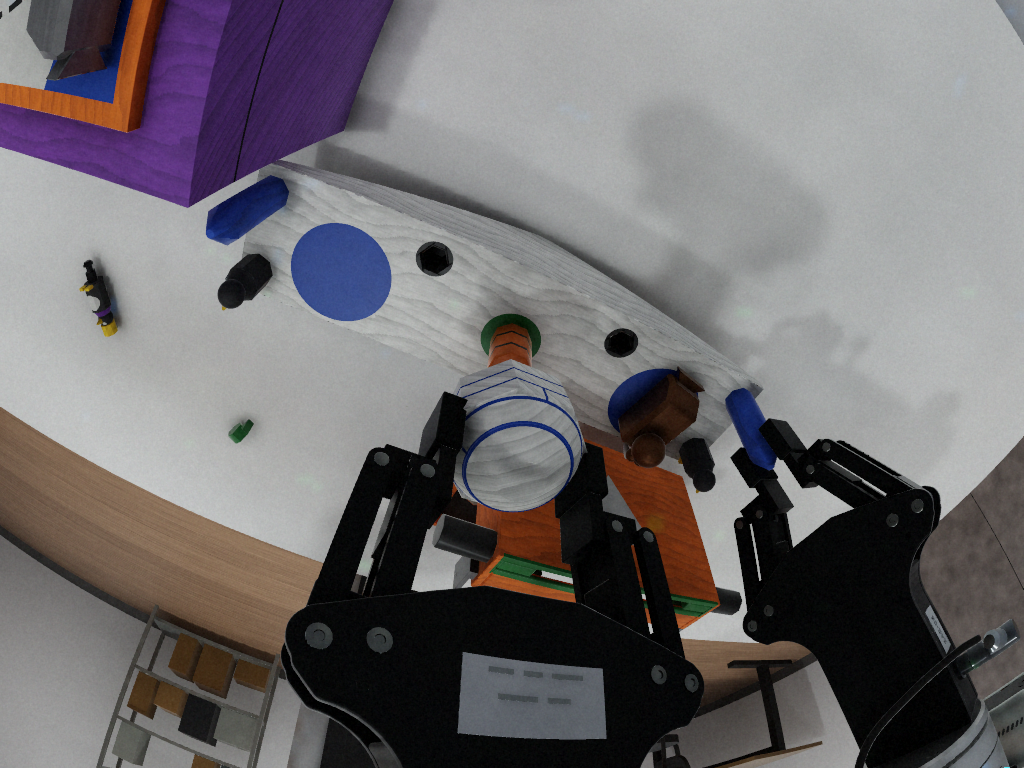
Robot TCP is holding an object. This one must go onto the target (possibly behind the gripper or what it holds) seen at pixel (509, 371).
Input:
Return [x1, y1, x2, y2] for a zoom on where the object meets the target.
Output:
[400, 300, 660, 560]
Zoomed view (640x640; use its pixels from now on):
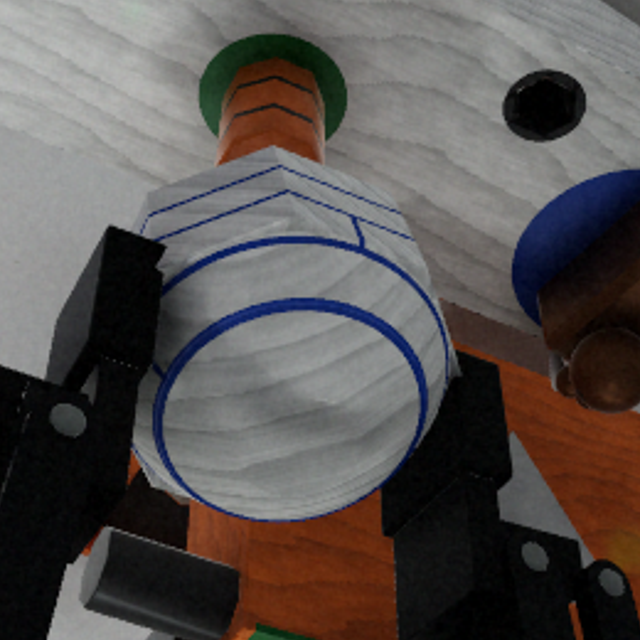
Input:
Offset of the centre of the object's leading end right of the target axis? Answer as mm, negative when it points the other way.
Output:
0.3
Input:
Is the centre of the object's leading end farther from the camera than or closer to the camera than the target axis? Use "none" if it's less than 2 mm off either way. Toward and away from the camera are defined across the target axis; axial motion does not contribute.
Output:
closer
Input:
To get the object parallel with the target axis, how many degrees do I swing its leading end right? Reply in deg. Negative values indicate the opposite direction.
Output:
8
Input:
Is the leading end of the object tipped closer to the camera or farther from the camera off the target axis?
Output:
farther
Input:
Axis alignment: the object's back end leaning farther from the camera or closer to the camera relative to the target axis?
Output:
closer
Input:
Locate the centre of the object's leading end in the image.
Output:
(264, 297)
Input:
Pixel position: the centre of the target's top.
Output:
(268, 175)
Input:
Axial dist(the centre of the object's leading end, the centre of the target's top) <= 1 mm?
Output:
no
